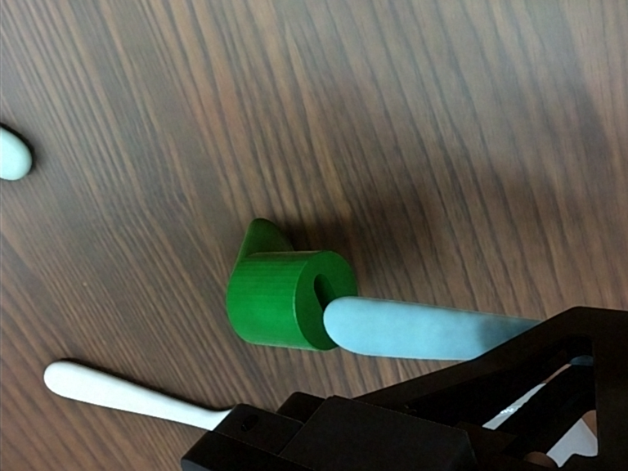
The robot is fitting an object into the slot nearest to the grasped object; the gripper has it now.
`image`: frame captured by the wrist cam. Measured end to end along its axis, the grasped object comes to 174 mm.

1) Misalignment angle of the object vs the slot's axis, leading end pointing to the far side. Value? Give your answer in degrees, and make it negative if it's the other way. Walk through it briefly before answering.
Leading end at (326, 322)
50 mm back along its center line: (470, 336)
If it were straight, that would be at (462, 332)
The difference has a component of 10.0 px to the far side
At about 1.68 px/mm, that's 10.0 / 1.68 = 6.0 mm
Its back end leans asin(6.0 / 50) = 7° that way, so its leading end points to the near side
Answer: -7
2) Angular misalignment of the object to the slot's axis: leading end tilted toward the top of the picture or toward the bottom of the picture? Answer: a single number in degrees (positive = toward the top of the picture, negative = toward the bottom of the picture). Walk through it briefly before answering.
Leading end at (326, 322)
50 mm back along its center line: (470, 336)
If it were straight, that would be at (462, 332)
The difference has a component of 3.8 px toward the bottom of the picture
At about 3.53 px/mm, that's 3.8 / 3.53 = 1.1 mm
Its back end leans asin(1.1 / 50) = 1° that way, so its leading end points toward the top of the picture
Answer: 1
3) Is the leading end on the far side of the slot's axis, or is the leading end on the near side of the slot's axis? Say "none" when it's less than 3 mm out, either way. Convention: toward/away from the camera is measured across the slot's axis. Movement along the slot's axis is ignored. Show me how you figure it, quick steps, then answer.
Leading end at (326, 322), slot at (328, 300)
Gap along the axis ≈ 20.5 mm
Pushed straight in, it lands at (282, 319)
Its miss has a component of 44.3 px to the near side
Scale that way ≈ 1.8 px/mm
Offset = 44.3 / 1.8 = 24.6 mm
Answer: near side
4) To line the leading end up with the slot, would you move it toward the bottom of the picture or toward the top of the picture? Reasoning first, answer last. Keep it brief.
Leading end at (326, 322), slot at (328, 300)
Gap along the axis ≈ 20.5 mm
Pushed straight in, it lands at (282, 319)
Its miss has a component of 21.6 px toward the bottom of the picture
Scale that way ≈ 2.71 px/mm
Offset = 21.6 / 2.71 = 8.0 mm
Answer: up
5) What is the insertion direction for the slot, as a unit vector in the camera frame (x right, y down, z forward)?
[-0.75, 0.04, 0.66]
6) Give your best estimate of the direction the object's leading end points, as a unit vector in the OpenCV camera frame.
[-0.82, 0.00, 0.57]
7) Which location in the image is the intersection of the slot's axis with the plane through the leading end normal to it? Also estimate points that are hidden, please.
(371, 302)
